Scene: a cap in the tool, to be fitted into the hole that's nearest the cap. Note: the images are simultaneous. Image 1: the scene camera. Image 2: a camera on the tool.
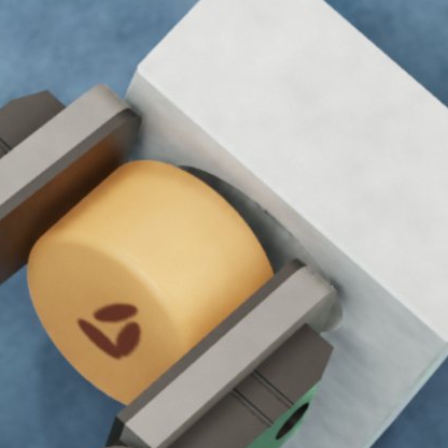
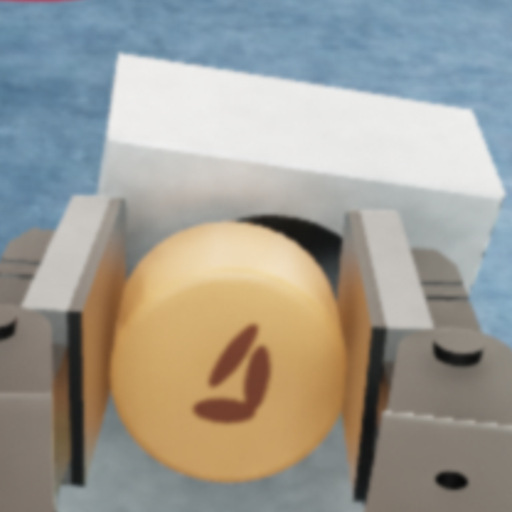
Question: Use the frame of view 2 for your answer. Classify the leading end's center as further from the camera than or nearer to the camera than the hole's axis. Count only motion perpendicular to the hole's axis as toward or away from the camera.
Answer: nearer
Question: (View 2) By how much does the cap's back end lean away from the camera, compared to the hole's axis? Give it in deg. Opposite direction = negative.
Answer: -16
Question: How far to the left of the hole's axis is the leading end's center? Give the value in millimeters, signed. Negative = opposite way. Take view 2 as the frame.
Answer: 5.5
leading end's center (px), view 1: (191,252)
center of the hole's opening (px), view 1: (252,249)
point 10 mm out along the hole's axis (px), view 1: (205,300)
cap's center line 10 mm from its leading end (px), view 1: (144,293)
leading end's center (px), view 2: (227,326)
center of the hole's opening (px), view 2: (265,308)
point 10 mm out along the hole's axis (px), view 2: (269,353)
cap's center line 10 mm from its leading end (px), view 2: (228,356)
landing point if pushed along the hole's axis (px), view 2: (226,297)
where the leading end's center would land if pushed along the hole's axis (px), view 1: (221,219)
